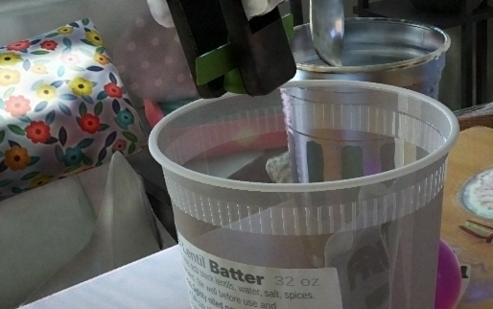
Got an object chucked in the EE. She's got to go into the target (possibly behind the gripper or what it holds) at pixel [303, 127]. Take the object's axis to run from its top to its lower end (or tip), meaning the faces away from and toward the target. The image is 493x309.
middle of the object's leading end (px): (250,87)
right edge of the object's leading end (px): (276,85)
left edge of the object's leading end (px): (224,88)
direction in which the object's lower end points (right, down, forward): [0.04, 0.94, 0.34]
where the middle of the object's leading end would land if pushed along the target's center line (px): (254,153)

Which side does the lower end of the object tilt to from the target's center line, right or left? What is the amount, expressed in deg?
left, 1°

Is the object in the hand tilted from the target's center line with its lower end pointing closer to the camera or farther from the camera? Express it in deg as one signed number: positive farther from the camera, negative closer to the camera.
-1

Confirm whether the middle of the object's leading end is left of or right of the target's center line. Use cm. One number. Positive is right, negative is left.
-1.83

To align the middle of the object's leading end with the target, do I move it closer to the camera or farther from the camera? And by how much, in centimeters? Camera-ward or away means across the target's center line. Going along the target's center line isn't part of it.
farther, 2.52 cm

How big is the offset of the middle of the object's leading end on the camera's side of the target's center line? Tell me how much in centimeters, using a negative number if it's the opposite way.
+2.52
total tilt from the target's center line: 1°
